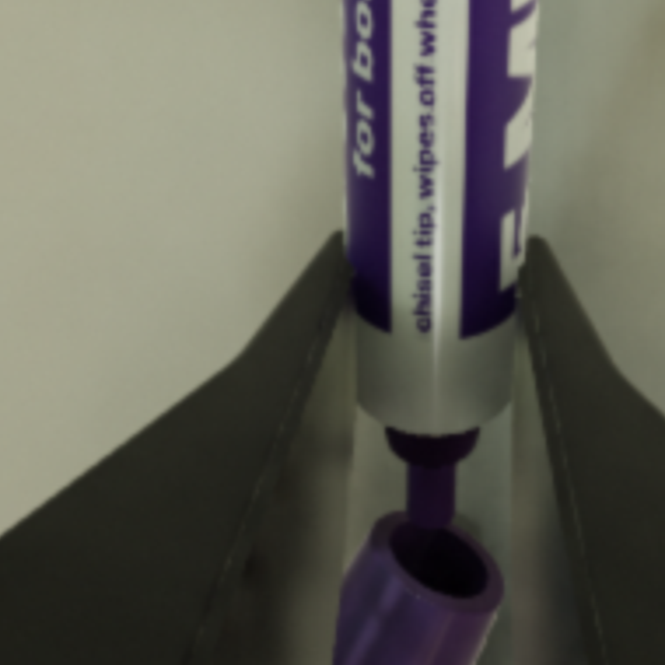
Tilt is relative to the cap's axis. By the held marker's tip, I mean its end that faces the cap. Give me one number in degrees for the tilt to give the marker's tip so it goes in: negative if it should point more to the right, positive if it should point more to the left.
+18.7°

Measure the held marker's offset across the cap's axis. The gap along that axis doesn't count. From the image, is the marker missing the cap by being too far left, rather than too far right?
Yes

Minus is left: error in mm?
-2.3 mm

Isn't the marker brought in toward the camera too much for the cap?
Yes

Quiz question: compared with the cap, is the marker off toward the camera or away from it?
Toward it

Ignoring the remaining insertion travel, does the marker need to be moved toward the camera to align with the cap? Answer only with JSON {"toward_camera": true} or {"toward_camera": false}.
{"toward_camera": false}

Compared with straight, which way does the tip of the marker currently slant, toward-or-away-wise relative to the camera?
Away from the camera
